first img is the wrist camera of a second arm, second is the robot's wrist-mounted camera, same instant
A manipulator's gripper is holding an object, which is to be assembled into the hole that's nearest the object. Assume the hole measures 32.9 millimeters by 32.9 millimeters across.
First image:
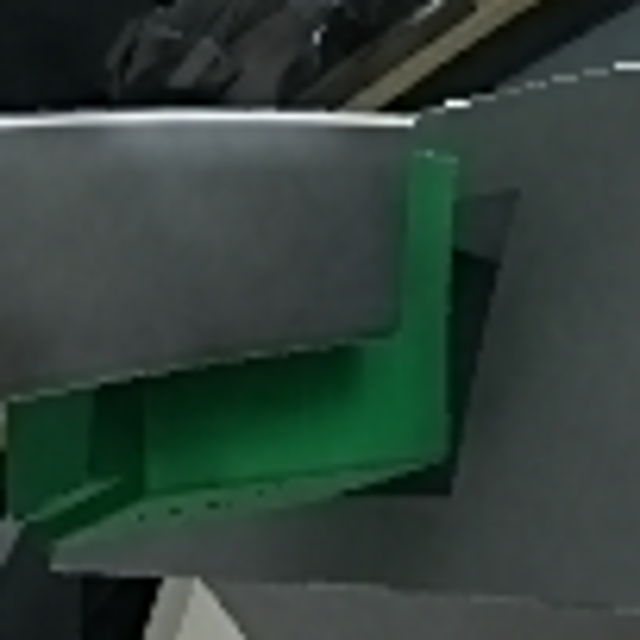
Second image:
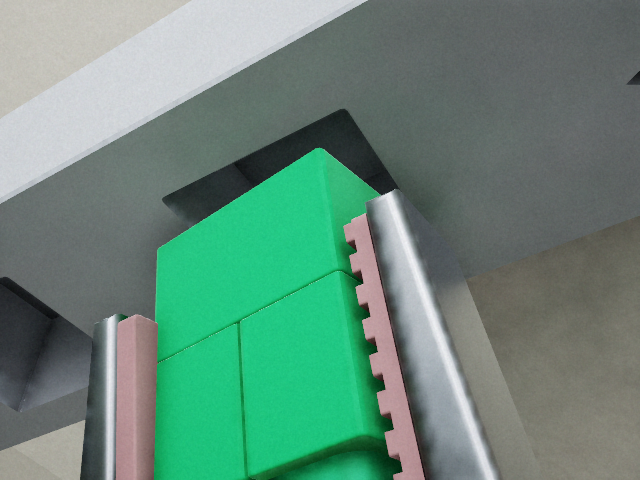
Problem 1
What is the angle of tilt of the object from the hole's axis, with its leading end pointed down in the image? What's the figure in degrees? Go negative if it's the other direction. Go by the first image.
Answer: -11.0
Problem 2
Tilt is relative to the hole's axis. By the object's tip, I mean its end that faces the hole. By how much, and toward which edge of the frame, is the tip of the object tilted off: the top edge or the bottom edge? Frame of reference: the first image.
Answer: 11.0° toward the top edge
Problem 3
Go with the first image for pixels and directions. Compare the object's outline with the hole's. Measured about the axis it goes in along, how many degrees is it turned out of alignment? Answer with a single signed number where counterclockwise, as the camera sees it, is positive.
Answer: +8.3 degrees
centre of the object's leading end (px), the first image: (371, 336)
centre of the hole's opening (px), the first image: (402, 347)
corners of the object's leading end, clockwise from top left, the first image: (308, 228), (456, 154), (449, 459), (307, 503)
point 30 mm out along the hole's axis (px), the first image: (197, 296)
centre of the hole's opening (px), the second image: (305, 224)
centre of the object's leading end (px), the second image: (302, 245)
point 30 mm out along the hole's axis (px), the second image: (304, 383)
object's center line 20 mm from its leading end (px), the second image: (317, 362)
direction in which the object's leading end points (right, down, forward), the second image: [-0.11, -0.81, 0.58]
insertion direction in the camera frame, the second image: [-0.01, -0.71, 0.71]
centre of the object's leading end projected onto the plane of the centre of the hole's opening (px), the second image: (303, 224)
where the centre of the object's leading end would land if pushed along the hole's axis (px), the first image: (402, 344)
